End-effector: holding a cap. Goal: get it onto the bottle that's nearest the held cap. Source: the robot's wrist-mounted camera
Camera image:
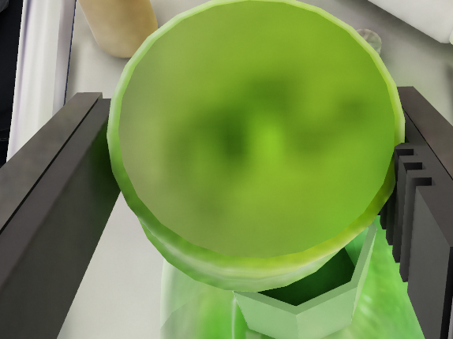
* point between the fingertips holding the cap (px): [246, 132]
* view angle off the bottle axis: 21 degrees
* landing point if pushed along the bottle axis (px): [257, 221]
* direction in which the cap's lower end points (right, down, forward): [0.00, 0.21, 0.98]
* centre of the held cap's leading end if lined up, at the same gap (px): [289, 187]
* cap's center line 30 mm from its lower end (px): [241, 116]
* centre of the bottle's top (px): [292, 231]
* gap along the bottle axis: 19.8 mm
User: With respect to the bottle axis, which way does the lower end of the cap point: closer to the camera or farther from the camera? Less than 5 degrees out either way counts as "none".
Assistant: farther
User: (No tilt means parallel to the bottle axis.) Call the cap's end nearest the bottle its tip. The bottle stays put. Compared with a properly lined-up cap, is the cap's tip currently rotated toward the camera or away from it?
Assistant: The tip is rotated 13° away from the camera.
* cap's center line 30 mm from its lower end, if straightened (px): [225, 68]
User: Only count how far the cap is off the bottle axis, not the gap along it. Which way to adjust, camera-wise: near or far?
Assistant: Near.
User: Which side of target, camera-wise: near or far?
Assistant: Far.
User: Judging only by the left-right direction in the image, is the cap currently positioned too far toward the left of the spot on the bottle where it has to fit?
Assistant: Yes
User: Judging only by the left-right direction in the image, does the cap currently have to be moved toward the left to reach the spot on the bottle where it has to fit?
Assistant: No
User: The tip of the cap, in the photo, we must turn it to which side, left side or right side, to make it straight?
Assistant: right
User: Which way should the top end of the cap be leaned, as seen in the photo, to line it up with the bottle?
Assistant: Left
